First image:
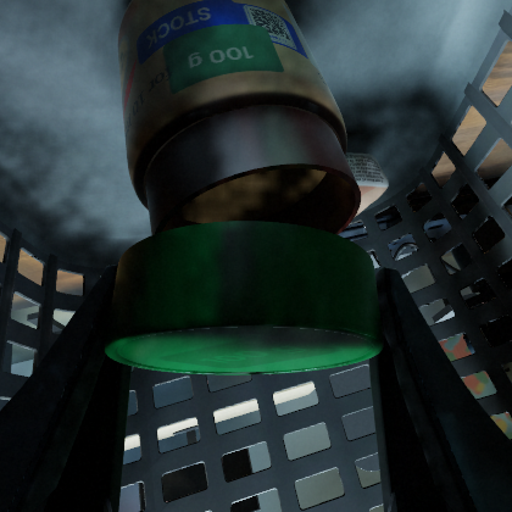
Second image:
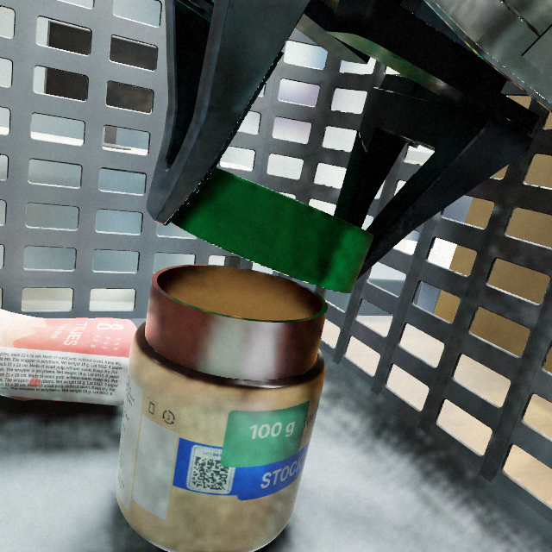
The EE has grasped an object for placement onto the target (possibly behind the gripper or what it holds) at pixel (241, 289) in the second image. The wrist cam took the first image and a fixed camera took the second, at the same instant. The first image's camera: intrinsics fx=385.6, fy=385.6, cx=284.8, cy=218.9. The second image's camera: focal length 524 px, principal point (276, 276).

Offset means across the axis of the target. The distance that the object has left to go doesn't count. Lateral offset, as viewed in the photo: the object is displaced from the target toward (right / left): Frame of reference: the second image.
Right
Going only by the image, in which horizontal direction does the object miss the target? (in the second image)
Rightward
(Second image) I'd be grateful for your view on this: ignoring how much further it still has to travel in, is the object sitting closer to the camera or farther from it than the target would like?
farther
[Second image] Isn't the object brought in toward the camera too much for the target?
No
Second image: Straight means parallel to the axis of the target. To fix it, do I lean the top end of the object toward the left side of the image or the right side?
Left side
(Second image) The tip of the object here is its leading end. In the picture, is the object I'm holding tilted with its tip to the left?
Yes
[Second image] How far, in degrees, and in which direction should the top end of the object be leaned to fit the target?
12° to the left
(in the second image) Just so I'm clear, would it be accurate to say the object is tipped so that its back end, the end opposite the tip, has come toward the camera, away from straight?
No
